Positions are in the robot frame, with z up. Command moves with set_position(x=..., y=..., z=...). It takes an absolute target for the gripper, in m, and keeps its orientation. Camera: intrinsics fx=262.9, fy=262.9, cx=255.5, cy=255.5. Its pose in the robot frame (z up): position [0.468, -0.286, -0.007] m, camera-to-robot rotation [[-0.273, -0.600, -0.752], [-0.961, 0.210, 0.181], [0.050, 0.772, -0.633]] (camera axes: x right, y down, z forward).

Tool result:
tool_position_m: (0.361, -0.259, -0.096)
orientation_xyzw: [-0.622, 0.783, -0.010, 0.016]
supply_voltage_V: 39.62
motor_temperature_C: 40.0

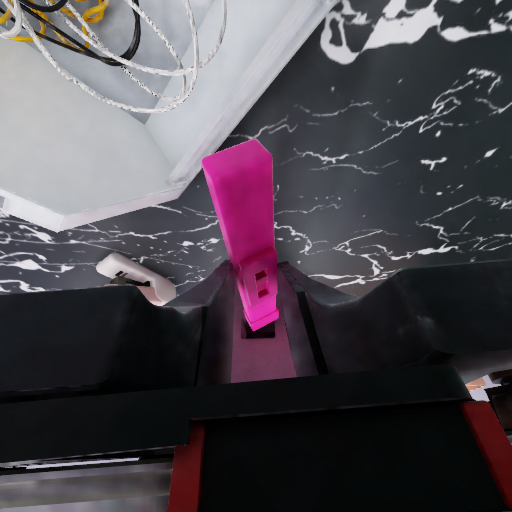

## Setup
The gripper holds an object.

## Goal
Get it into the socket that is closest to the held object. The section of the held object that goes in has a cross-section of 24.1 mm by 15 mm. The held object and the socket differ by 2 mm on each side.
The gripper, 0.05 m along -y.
set_position(x=0.361, y=-0.309, z=-0.096)
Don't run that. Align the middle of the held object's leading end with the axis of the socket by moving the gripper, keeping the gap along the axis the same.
set_position(x=0.362, y=-0.255, z=-0.091)
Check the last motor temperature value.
40.0 C
